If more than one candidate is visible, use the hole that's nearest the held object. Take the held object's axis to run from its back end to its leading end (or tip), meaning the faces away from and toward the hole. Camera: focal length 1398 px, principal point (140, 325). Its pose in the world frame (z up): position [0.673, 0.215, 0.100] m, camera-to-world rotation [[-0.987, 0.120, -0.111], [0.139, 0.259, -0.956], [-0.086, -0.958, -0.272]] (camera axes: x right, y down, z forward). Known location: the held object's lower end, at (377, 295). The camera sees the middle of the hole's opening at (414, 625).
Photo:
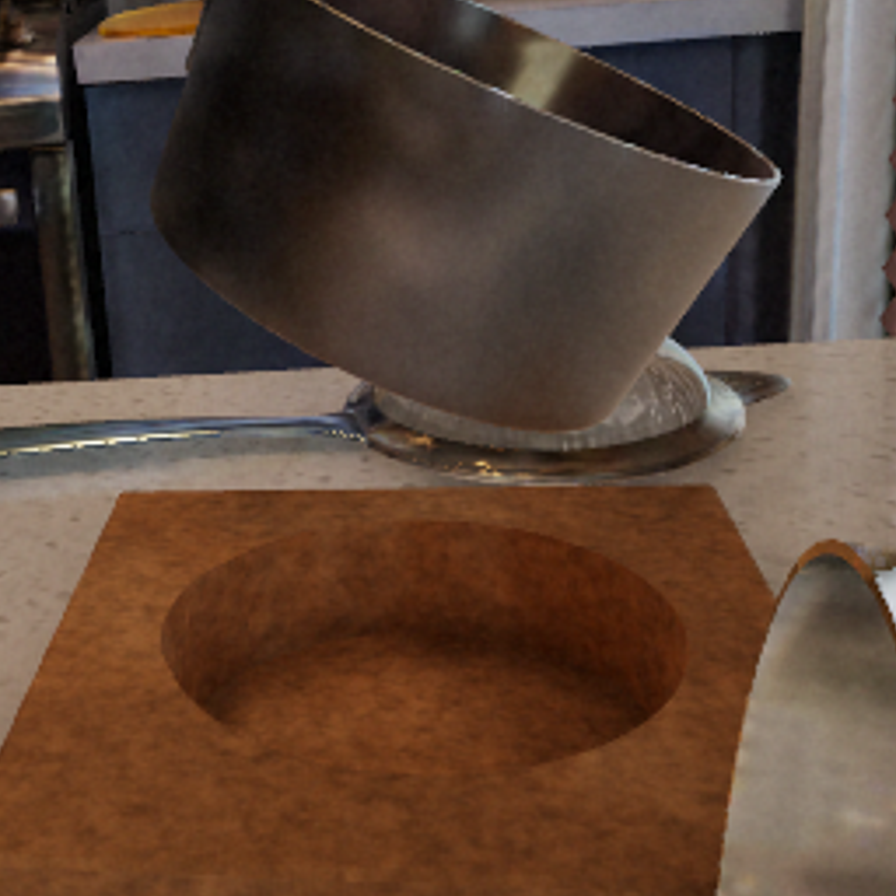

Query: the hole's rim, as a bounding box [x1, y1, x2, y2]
[161, 519, 687, 774]

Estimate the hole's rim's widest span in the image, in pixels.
527

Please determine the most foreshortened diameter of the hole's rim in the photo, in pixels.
255

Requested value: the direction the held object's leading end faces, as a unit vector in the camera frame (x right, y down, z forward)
[-0.36, 0.85, 0.38]

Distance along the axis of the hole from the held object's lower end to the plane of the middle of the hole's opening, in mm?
39 mm

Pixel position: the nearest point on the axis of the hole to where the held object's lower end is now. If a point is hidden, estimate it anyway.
(401, 286)

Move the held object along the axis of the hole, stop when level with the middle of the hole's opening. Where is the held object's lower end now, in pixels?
(391, 638)

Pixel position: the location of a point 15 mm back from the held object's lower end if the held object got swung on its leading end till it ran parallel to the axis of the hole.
(371, 149)

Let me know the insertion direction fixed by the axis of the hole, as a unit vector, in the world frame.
[0.00, 0.00, -1.00]

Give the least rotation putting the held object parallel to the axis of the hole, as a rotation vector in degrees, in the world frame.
[12, 25, 0]

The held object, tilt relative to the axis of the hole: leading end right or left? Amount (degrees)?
27° left

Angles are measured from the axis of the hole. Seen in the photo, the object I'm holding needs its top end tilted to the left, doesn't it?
Yes

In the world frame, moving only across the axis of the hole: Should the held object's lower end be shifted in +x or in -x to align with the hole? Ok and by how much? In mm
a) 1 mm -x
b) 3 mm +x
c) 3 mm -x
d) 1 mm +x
c

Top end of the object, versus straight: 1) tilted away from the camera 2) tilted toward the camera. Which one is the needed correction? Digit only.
1

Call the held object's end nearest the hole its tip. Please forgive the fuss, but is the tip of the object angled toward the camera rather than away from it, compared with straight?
No

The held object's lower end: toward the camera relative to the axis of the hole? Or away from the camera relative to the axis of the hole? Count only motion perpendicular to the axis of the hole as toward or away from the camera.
Toward

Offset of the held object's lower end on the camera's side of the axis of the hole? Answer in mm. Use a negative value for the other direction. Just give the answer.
3
